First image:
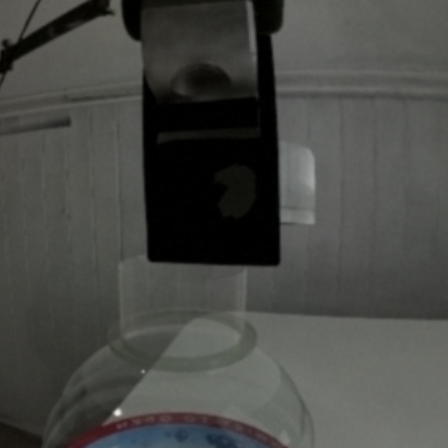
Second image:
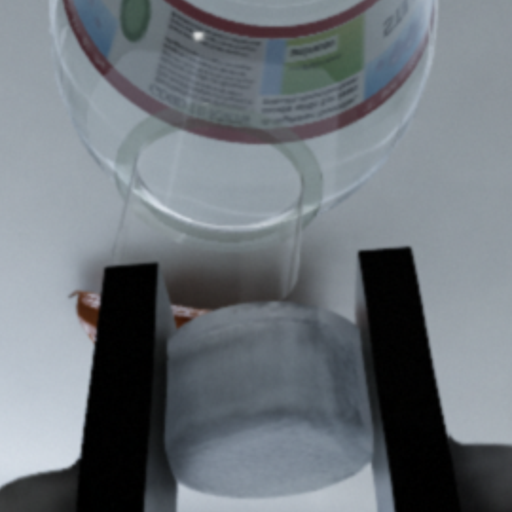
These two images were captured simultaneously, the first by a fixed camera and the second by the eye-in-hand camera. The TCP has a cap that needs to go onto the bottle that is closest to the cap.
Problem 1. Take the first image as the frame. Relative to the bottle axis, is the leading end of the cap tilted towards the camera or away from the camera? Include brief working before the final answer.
If it were straight, the cap would be seen about 82° from end-on
It's seen about 91° from end-on
Its rear end leans 91 - 82 = 9° away from the camera, so its leading end points towards the camera
=> Towards

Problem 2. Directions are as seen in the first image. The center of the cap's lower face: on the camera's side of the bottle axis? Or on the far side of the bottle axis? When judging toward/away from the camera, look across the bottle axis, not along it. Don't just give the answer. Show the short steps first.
The first image: leading end at (244, 222), bottle at (182, 330)
The second image: leading end at (263, 360), bottle at (218, 189)
Let g be the gap along the axis, d the offset away from the first image's camera, and s the offset to the right in the first image
s ≈ 12.1 mm
In the first image it looks 21.3 mm out along the axis: 0.92 g + 0.39 d - 0.03 s = 21.3
In the second image it looks 9.7 mm across the axis (right is positive): 0.95 d + 0.3 s = 9.7
Solving: g = 20.8 mm, d = 6.4 mm
=> Far side

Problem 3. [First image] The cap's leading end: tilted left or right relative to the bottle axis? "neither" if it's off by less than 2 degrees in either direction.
neither

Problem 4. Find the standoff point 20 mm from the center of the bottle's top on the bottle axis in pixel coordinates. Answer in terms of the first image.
(182, 231)

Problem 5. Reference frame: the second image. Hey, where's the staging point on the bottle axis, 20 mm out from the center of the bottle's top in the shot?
(199, 306)

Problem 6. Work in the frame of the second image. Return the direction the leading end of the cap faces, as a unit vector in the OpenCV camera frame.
[-0.07, -0.78, 0.62]

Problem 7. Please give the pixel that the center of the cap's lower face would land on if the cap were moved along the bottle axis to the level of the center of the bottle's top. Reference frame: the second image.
(275, 241)

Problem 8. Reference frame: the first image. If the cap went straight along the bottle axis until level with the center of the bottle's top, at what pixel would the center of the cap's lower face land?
(241, 320)
